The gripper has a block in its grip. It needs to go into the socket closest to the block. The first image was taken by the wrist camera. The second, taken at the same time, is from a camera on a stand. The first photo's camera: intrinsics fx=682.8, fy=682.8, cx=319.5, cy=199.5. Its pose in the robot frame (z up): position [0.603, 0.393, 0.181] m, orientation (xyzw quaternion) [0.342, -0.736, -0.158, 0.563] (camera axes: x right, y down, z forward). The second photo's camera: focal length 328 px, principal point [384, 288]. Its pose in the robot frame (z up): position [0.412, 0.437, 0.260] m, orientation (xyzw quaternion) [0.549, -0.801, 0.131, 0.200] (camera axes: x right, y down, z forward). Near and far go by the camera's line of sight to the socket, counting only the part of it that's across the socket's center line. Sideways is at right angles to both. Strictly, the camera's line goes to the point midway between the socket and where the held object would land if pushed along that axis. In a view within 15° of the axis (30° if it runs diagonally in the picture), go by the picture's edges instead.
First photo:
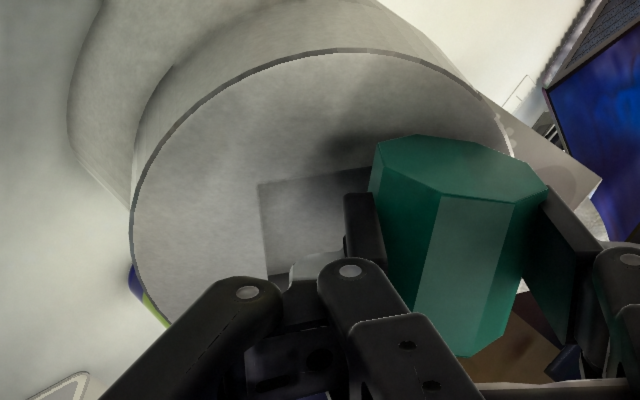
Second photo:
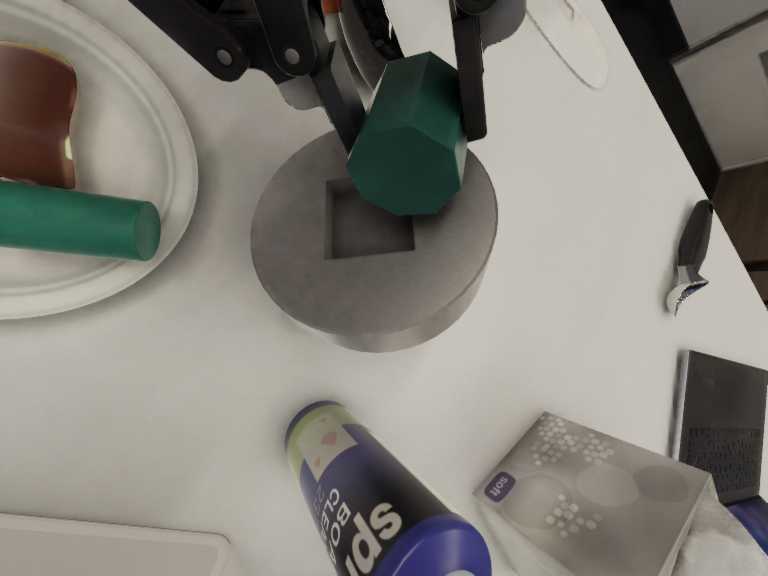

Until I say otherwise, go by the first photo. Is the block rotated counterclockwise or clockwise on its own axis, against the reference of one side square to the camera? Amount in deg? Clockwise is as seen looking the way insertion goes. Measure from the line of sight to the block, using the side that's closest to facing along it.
Clockwise, 31°
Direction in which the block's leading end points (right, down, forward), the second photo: [0.32, 0.50, 0.80]
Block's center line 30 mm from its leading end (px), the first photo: [449, 263]
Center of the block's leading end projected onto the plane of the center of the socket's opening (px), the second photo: [424, 188]
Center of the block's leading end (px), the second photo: [423, 178]
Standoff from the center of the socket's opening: 6.4 mm
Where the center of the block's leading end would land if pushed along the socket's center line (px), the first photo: [421, 194]
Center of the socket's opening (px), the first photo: [331, 234]
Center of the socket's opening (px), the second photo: [367, 212]
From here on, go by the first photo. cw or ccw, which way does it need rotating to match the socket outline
ccw
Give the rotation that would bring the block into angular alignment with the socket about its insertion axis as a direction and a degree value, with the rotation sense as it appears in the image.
anticlockwise 13 deg
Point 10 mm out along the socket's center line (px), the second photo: [362, 199]
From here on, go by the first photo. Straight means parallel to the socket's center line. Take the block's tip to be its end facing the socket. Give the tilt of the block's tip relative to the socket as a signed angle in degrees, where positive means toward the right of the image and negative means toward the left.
+5°
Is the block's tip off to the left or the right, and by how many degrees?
The right, 5°
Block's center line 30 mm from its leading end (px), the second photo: [404, 111]
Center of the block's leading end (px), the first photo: [428, 207]
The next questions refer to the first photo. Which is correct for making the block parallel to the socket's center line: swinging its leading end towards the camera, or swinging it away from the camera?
Towards
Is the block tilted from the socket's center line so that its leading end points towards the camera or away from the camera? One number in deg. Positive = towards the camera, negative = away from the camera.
-13
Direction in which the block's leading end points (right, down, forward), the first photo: [-0.02, -0.42, 0.91]
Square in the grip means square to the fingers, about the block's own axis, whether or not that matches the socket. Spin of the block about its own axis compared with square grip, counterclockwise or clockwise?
Clockwise
